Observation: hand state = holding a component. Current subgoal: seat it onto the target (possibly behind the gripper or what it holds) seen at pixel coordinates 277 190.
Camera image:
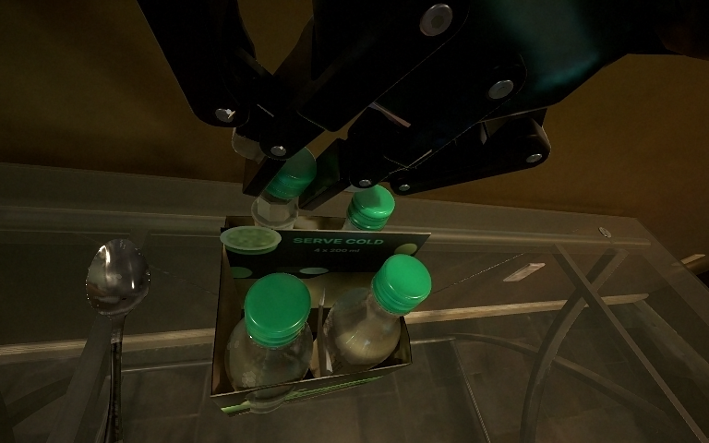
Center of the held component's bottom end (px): (281, 178)
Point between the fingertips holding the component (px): (279, 186)
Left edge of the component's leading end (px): (256, 169)
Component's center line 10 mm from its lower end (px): (289, 167)
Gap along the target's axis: 7 mm
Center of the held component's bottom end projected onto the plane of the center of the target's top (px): (280, 188)
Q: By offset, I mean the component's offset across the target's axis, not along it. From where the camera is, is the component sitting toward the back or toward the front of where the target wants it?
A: back
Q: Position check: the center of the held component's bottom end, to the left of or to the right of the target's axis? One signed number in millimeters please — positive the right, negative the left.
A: +1
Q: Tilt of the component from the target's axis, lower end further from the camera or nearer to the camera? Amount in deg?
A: 8 degrees further
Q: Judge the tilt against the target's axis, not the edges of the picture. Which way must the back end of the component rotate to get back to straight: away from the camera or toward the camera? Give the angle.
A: Away from the camera, 8°
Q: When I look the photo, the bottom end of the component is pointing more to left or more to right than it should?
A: left
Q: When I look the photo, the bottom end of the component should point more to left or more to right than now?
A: right
